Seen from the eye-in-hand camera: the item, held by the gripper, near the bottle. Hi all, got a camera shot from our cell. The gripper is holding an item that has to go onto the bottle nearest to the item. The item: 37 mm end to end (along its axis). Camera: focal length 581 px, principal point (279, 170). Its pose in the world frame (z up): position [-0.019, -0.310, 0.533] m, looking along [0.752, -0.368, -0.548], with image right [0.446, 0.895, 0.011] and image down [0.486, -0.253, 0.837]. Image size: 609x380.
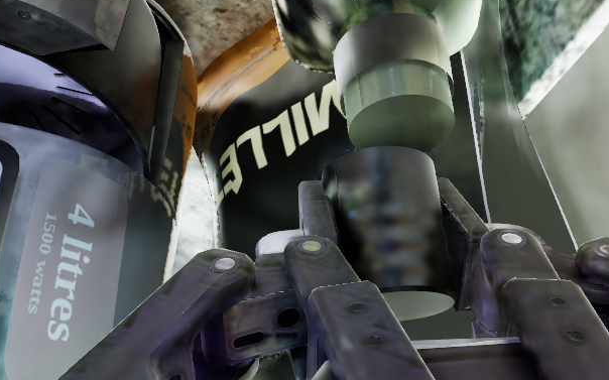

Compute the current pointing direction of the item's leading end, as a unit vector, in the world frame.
[-0.09, 0.02, -1.00]
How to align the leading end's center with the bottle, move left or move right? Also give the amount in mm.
Right, 8.0 mm
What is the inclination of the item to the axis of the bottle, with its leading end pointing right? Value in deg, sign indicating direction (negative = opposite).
0
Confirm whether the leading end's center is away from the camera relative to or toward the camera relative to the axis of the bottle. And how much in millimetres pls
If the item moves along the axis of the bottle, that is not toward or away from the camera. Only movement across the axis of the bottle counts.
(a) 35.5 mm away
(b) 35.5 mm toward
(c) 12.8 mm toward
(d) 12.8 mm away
d
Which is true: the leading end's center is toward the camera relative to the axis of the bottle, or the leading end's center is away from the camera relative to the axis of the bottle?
Away
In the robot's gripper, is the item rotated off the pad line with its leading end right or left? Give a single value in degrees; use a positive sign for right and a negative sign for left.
0
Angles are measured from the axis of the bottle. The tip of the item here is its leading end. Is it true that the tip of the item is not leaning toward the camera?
No
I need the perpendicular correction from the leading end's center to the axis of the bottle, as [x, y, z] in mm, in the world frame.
[-10.6, 10.7, 0.0]
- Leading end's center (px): (377, 174)
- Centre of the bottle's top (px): (401, 128)
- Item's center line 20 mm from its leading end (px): (385, 241)
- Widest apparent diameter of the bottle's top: 107 px
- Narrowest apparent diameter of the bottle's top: 62 px
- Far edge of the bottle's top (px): (404, 158)
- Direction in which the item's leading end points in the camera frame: [-0.04, -0.88, 0.47]
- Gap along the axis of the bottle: 4.8 mm
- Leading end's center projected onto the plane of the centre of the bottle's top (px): (375, 159)
